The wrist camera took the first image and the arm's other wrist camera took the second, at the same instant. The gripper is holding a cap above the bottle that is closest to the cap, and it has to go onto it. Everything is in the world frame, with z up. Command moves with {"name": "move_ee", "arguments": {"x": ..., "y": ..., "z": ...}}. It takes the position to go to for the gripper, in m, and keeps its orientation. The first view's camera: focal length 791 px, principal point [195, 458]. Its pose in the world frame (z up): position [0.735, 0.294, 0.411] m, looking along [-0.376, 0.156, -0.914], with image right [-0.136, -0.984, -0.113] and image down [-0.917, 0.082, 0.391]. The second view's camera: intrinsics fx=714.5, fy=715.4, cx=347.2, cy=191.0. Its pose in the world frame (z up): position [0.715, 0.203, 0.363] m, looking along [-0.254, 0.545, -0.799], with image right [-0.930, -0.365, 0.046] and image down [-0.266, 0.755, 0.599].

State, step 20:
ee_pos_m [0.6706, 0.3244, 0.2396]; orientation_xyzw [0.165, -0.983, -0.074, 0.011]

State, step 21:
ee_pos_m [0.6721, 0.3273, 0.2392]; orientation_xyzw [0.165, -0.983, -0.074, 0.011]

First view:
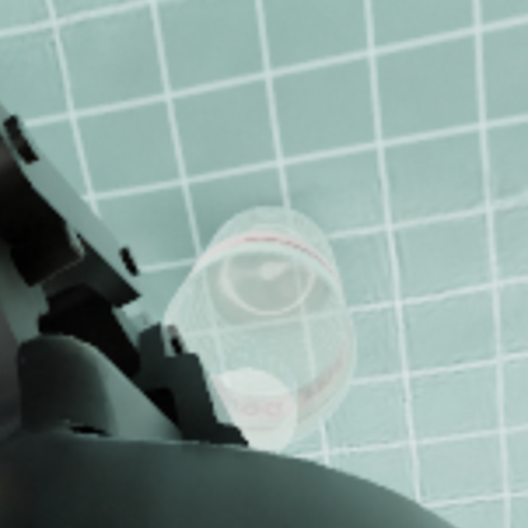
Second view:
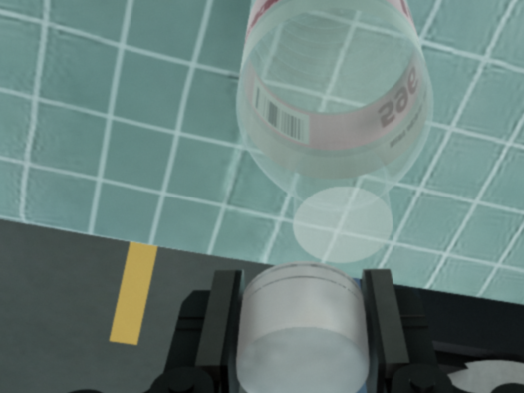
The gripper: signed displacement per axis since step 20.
[0.0015, 0.0029, -0.0004]
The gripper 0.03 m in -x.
{"name": "move_ee", "arguments": {"x": 0.6421, "y": 0.3273, "z": 0.2392}}
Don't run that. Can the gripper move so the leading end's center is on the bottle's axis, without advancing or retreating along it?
{"name": "move_ee", "arguments": {"x": 0.6663, "y": 0.3124, "z": 0.2392}}
